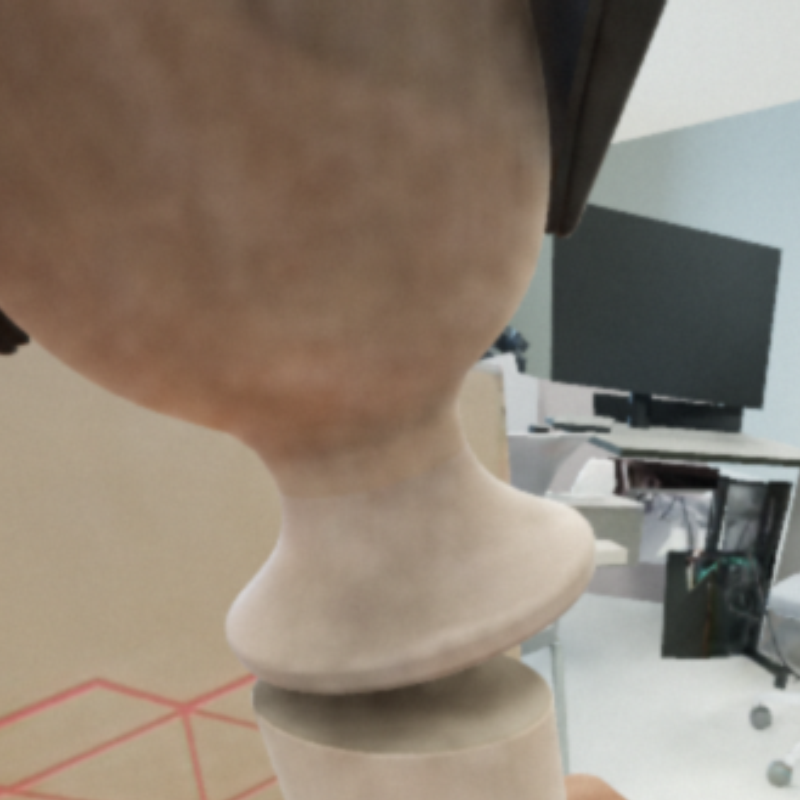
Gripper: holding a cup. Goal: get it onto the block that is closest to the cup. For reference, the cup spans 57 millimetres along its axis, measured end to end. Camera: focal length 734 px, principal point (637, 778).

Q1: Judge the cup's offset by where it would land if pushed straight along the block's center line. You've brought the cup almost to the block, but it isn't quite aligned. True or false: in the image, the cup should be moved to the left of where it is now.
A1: True
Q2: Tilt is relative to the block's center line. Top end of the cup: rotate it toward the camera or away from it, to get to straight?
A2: Away
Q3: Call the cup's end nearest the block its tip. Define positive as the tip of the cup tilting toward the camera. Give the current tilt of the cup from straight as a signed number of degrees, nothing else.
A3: -7
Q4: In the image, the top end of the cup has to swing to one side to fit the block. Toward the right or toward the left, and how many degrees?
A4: Toward the right, 18°
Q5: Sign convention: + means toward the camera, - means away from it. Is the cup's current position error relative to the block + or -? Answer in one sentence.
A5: The error is -.
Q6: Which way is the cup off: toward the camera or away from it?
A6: Away from the camera, 9 mm.
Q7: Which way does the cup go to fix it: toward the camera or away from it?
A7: Toward the camera, 9 mm.
